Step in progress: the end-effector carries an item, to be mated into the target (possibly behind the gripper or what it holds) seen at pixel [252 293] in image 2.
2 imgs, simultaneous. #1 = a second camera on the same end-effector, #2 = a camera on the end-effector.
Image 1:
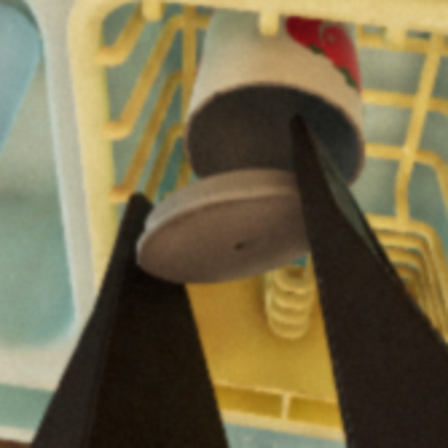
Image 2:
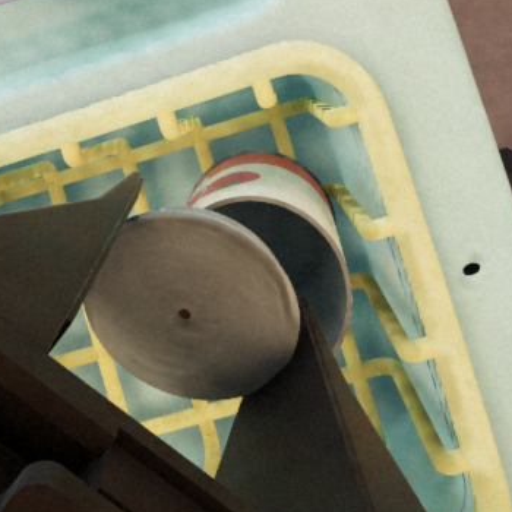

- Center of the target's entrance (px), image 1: (272,149)
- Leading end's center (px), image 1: (233,212)
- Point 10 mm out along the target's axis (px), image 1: (270,184)
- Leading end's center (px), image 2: (194,288)
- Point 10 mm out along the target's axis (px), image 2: (251,310)
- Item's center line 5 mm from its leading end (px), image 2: (188,305)
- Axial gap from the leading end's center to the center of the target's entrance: 10.5 mm
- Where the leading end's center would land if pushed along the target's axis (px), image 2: (198,272)
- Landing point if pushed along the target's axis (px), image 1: (238,175)

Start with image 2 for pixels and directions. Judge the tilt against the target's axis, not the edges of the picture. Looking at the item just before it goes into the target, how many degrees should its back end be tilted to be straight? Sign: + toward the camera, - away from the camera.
+21°

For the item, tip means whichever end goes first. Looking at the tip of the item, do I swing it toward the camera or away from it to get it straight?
Away

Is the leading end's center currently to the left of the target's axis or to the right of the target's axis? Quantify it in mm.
12.9 mm left

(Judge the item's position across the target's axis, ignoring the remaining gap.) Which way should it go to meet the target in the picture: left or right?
Right

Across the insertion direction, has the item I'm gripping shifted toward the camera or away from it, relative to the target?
It has shifted toward the camera.

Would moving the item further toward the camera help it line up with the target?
No

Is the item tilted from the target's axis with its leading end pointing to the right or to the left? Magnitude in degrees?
4° right

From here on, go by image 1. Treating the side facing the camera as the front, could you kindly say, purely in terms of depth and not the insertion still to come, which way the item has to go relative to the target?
Toward the front

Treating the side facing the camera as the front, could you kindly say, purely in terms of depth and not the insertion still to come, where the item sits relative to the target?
Behind it
